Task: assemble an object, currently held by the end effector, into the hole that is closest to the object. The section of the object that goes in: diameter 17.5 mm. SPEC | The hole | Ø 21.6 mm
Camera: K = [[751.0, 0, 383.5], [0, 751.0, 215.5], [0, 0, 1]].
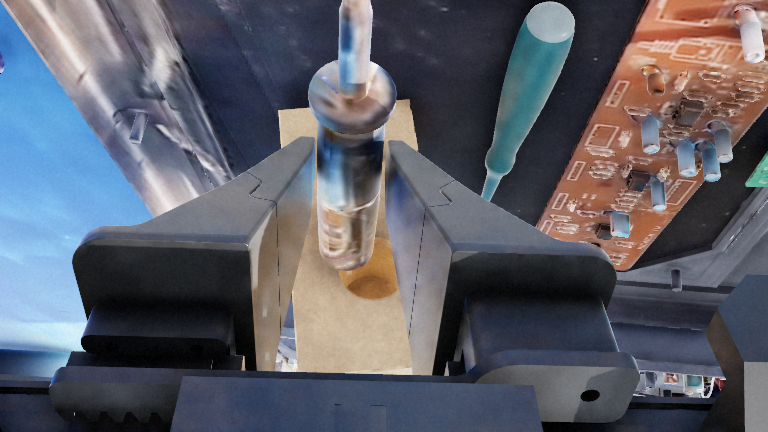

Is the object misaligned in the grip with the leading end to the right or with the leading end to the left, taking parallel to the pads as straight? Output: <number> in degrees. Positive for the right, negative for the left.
0
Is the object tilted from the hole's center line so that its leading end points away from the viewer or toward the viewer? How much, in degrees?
0°
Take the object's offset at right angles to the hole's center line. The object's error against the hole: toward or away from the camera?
Away
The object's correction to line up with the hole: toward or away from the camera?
Toward
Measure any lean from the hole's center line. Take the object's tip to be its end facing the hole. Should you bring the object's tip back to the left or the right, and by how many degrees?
The right, 2°
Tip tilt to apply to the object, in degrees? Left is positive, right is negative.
-2°
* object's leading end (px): (346, 248)
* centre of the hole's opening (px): (372, 267)
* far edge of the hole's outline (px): (372, 236)
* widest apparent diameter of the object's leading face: 54 px
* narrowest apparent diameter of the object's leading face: 48 px
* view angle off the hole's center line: 24°
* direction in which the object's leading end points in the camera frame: [-0.06, 0.47, 0.88]
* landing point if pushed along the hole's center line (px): (346, 250)
